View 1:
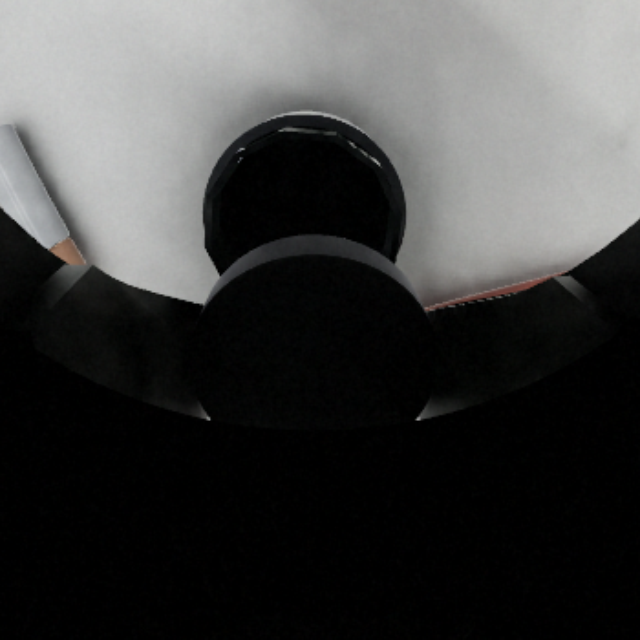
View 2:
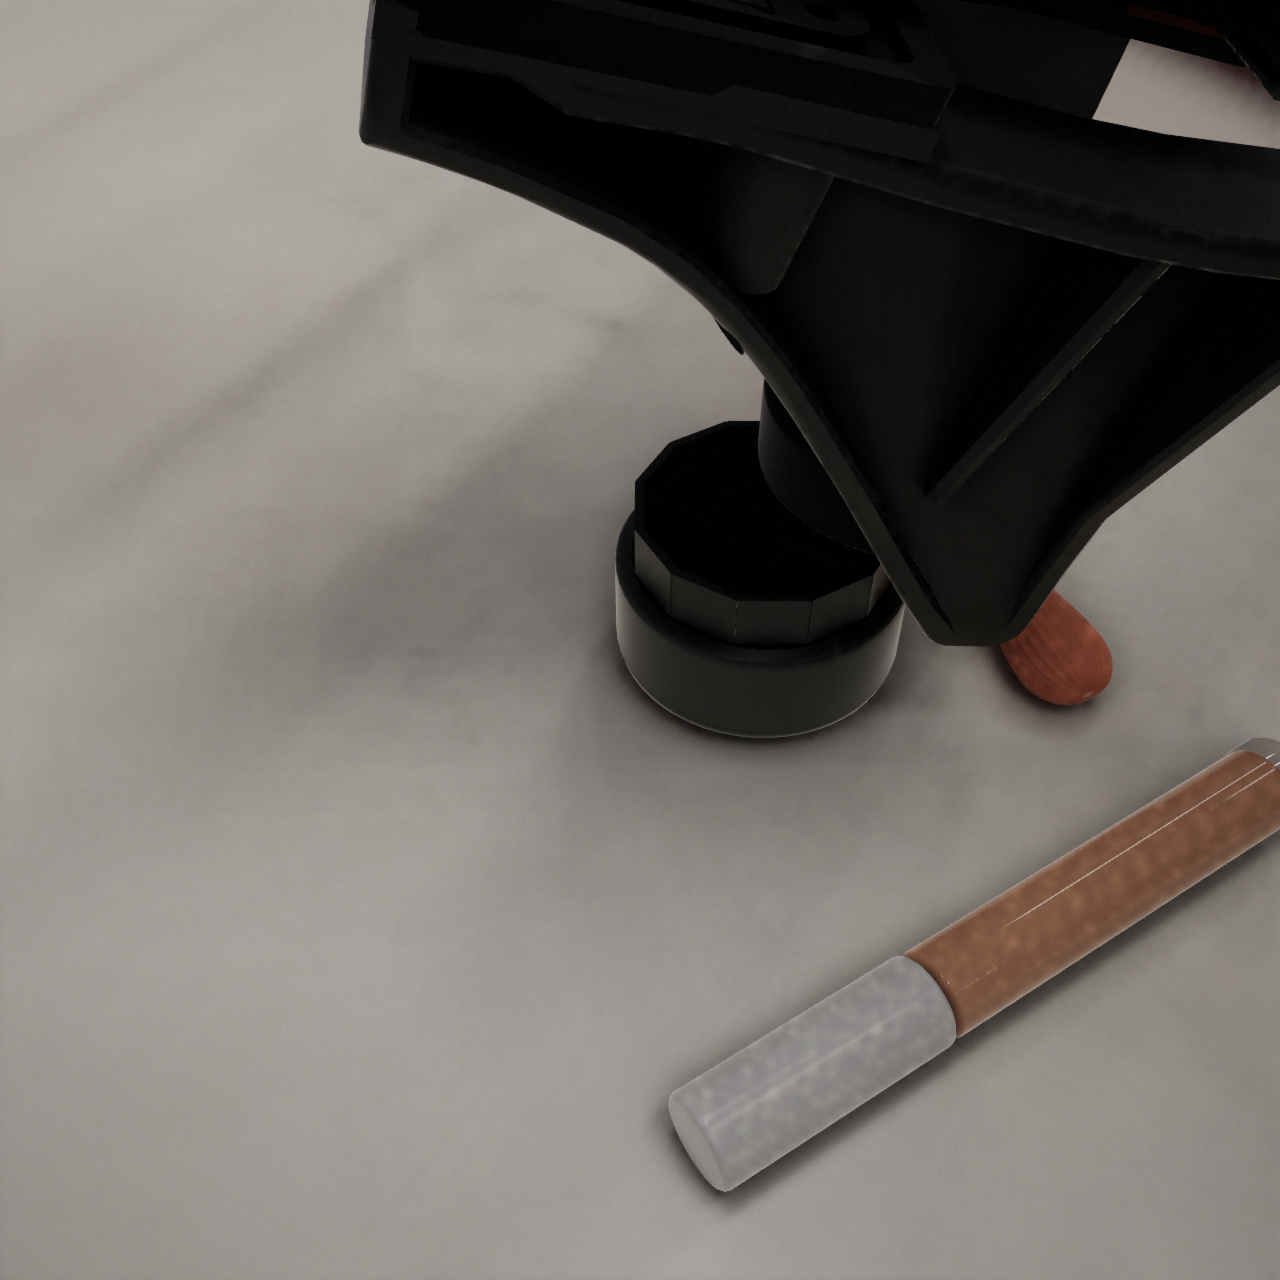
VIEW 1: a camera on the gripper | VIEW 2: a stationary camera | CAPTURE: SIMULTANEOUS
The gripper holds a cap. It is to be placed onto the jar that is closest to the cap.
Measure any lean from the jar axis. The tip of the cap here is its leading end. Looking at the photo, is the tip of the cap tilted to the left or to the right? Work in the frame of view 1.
To the left.
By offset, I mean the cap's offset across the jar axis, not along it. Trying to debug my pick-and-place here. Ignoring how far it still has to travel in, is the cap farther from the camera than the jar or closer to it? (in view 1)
Farther
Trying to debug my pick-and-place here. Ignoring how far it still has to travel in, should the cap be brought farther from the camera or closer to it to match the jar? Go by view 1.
Closer
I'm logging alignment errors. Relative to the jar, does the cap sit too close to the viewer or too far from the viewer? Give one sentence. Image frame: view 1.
It sits too far from the viewer.
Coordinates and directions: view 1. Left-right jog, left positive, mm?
4.3 mm
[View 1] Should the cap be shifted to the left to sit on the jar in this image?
Yes
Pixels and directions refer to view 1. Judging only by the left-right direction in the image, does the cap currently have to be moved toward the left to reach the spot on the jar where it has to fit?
Yes
